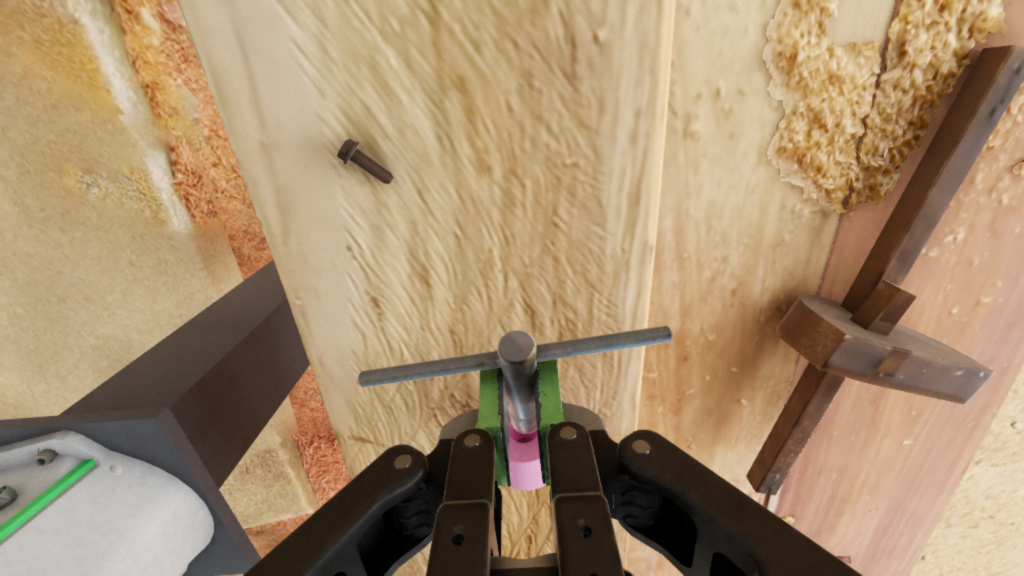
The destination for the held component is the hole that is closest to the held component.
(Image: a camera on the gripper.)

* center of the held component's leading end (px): [526, 419]
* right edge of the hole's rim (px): [539, 426]
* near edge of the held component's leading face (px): [527, 434]
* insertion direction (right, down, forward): [0.08, 0.74, 0.66]
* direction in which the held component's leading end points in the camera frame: [0.07, 0.57, 0.82]
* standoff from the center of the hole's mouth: 8 mm
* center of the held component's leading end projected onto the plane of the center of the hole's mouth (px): [527, 428]

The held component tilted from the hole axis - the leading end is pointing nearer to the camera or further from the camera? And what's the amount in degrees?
further, 13°
